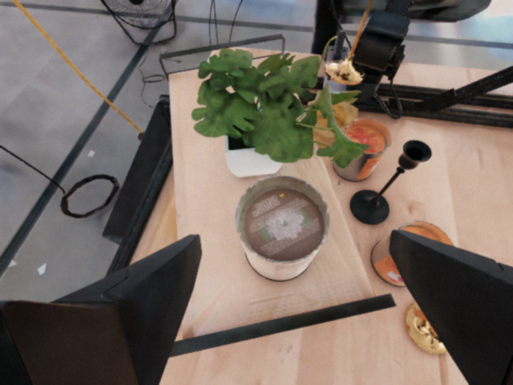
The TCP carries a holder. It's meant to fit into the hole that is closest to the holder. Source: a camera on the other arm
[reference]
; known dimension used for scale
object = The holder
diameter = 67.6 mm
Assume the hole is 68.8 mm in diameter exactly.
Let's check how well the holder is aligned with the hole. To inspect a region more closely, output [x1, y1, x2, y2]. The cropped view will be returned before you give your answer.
[270, 0, 440, 170]
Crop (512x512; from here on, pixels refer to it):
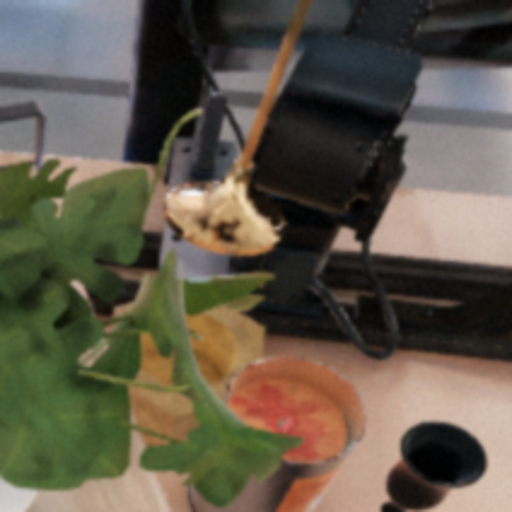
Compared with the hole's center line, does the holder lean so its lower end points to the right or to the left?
Left
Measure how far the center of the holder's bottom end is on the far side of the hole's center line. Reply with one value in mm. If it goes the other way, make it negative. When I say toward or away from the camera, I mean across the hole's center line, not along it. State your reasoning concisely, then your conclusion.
Lower end at (222, 220), hole at (184, 347)
Gap along the axis ≈ 87.6 mm
Pushed straight in, it lands at (188, 336)
Its miss has a component of 12.2 px further from the camera
Scale that way ≈ 1.13 px/mm
Offset = 12.2 / 1.13 = 10.8 mm
So: 10.8
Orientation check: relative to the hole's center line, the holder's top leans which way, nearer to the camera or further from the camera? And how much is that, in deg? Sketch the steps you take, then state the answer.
Lower end at (222, 220)
50 mm back along its center line: (258, 126)
If it were straight, that would be at (248, 132)
The difference has a component of 9.5 px further from the camera
At about 1.24 px/mm, that's 9.5 / 1.24 = 7.7 mm
Its top leans asin(7.7 / 50) = 9° that way, so its lower end points nearer to the camera
So: 9 degrees further
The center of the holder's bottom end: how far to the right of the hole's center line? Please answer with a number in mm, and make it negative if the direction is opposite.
0.6
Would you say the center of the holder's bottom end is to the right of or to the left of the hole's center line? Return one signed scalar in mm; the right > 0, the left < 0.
0.6
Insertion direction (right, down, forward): [0.05, 0.46, 0.89]
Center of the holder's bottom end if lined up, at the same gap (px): (218, 232)
